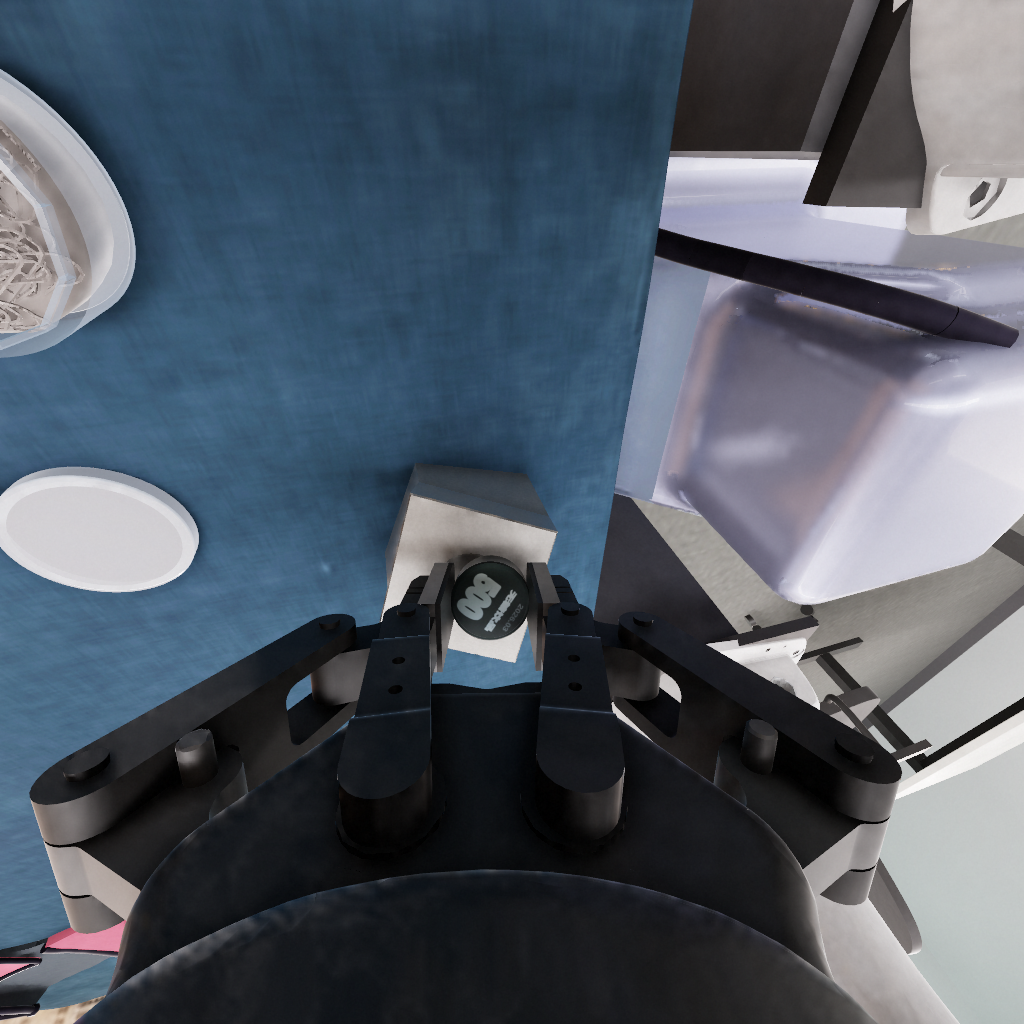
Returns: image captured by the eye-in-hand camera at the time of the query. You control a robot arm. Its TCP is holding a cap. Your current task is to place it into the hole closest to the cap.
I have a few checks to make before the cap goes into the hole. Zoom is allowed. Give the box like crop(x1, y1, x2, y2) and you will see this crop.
crop(380, 510, 570, 700)
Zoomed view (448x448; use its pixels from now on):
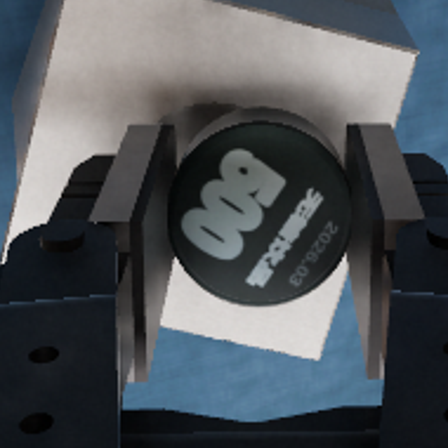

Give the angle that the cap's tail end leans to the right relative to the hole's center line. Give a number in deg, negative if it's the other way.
-2

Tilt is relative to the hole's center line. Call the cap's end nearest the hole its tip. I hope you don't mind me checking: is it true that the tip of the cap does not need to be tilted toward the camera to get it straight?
No

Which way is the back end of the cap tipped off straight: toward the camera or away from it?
The back end is tipped toward the camera.
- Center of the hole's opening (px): (213, 185)
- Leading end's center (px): (261, 192)
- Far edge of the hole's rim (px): (212, 264)
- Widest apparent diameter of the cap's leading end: 172 px
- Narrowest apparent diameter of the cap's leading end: 169 px
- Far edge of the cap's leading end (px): (259, 276)
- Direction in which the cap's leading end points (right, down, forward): [-0.04, -0.05, 1.00]
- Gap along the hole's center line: 3 mm
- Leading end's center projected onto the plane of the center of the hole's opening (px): (260, 183)
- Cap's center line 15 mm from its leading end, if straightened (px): (262, 235)
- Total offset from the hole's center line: 8 mm
